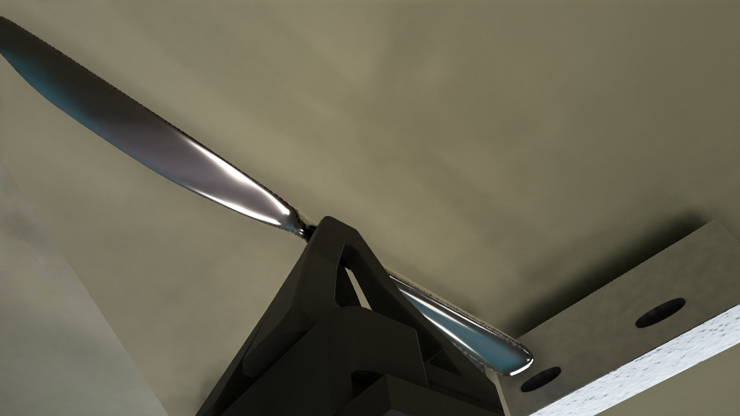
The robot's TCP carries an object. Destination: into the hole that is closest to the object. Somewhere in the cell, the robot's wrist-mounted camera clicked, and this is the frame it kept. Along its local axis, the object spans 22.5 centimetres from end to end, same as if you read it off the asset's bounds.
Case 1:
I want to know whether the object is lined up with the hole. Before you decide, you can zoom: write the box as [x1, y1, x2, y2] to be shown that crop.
[390, 196, 610, 416]
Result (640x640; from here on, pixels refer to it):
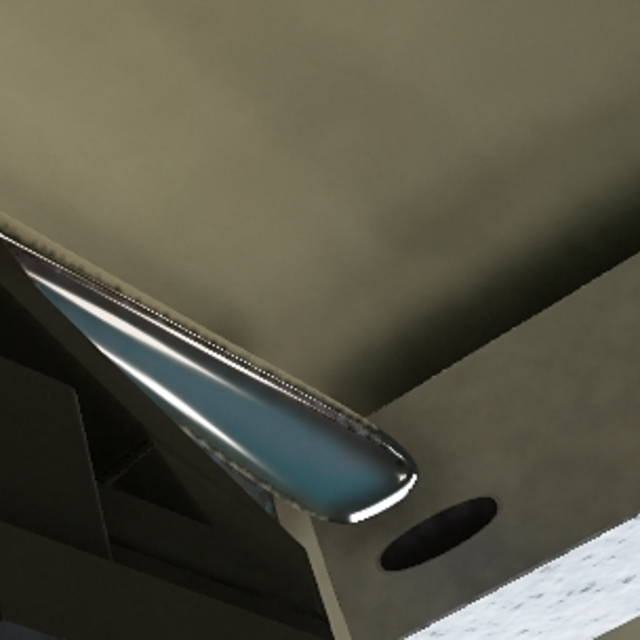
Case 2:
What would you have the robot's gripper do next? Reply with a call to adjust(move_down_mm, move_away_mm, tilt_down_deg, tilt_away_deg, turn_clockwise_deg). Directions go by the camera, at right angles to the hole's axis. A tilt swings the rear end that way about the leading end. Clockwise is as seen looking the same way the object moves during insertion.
adjust(0.2, -5.5, 0, -13, 0)
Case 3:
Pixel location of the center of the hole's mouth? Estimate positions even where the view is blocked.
(437, 534)
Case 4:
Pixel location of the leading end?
(389, 502)
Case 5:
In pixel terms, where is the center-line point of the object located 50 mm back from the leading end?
(130, 337)
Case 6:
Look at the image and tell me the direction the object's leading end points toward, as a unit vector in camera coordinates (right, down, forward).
[0.79, 0.54, 0.30]
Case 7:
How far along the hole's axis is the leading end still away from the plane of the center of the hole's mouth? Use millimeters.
5.3 mm
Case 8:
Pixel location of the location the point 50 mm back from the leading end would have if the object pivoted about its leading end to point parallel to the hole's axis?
(176, 367)
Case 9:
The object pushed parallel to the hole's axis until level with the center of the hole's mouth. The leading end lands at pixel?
(409, 515)
